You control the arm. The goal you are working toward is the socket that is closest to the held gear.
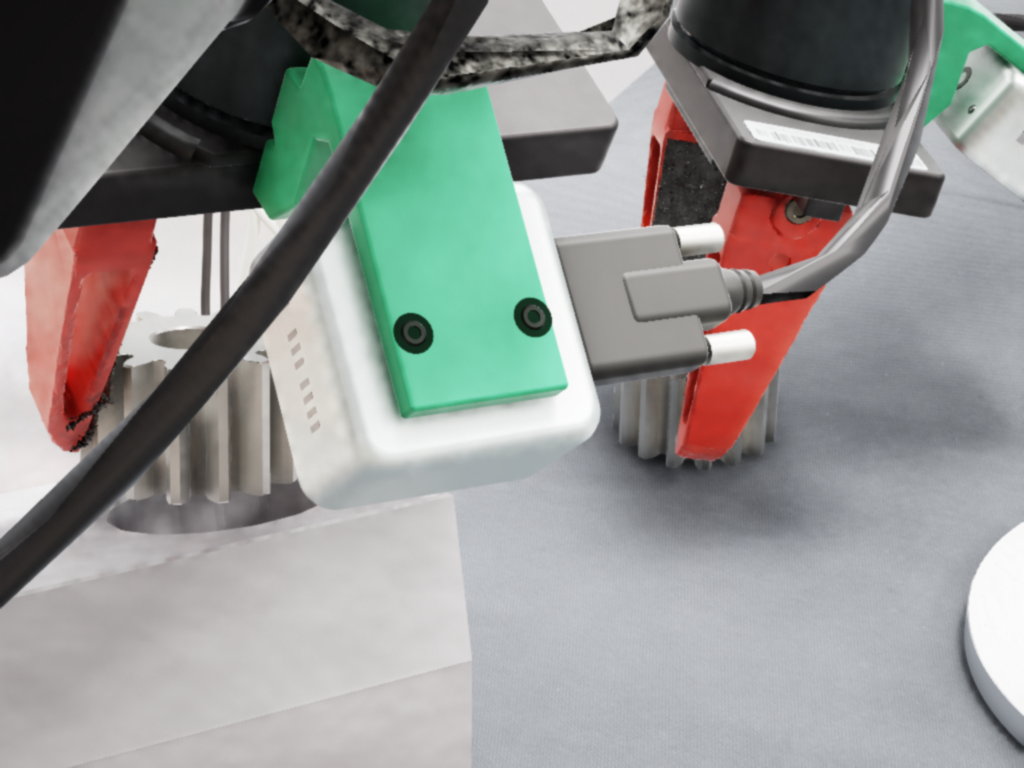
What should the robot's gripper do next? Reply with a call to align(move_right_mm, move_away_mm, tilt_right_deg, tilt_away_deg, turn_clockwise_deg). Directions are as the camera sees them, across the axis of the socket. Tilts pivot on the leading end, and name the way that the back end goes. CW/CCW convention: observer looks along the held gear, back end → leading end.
align(4.5, -6.3, -6, 6, 0)
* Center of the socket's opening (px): x=221, y=502
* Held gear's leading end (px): x=193, y=467
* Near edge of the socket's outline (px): x=226, y=530
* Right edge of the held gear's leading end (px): x=304, y=464
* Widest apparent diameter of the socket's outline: 230 px
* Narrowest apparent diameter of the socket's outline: 53 px
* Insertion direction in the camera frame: [0.10, 0.97, 0.20]
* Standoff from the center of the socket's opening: 6 mm
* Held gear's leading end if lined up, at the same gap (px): x=217, y=471
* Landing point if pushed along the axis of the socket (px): x=197, y=497
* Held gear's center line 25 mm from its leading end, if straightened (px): x=175, y=338
